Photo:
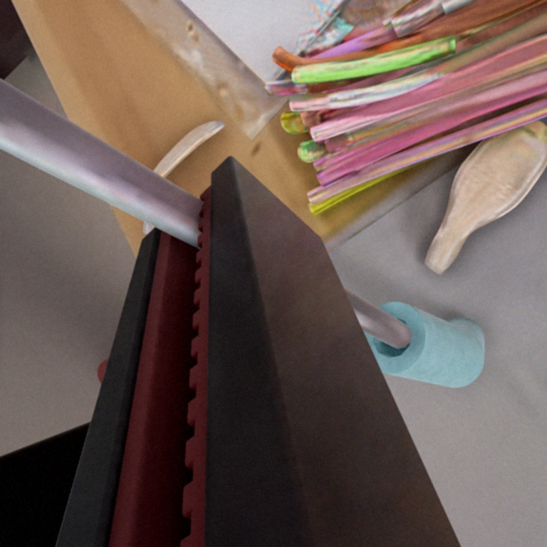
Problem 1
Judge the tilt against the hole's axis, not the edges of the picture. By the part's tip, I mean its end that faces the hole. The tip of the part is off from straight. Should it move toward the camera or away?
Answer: toward
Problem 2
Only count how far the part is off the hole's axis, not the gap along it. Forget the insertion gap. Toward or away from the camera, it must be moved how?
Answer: Away from the camera
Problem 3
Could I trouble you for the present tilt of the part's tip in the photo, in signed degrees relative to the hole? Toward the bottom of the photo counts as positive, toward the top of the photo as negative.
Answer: +5°
